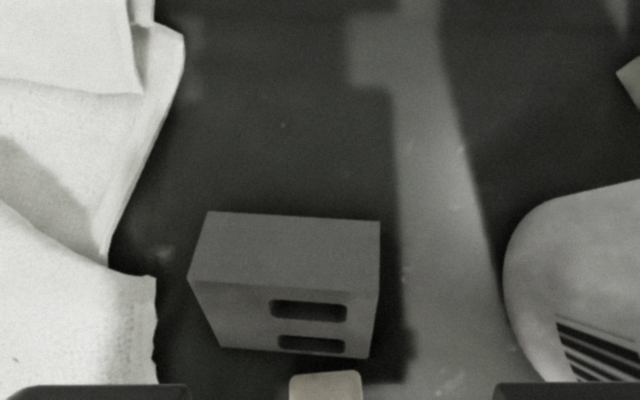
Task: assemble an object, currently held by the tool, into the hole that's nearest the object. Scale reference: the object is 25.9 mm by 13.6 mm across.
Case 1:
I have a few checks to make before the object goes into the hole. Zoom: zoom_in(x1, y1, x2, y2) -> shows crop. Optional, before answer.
zoom_in(220, 200, 420, 400)
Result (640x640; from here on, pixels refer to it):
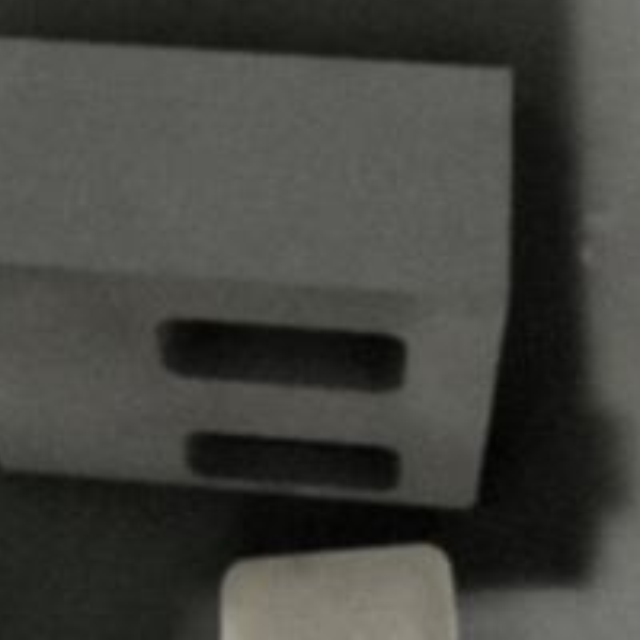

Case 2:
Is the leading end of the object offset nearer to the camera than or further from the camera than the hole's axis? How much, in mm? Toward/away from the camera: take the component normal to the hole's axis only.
3.3 mm nearer

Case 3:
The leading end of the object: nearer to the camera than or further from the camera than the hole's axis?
nearer

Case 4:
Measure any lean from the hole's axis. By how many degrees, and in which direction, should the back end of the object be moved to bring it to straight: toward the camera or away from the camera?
9°, away from the camera

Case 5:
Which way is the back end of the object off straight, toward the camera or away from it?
Toward the camera, by 9°.

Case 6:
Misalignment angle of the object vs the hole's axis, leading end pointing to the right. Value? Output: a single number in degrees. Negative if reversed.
-8

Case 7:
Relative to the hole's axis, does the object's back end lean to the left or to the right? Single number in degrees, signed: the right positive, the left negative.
8

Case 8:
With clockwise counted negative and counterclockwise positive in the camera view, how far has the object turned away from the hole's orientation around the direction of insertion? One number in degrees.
+5°

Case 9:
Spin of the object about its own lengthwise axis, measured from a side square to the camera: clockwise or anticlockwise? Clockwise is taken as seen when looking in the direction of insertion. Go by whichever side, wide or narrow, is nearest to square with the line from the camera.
anticlockwise
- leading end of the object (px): (337, 569)
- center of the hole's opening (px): (291, 462)
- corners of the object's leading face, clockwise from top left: (222, 554), (440, 532), (447, 583), (239, 604)
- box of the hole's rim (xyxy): [178, 429, 402, 493]
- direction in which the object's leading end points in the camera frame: [-0.05, -0.67, 0.74]
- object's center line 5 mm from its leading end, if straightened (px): (334, 614)
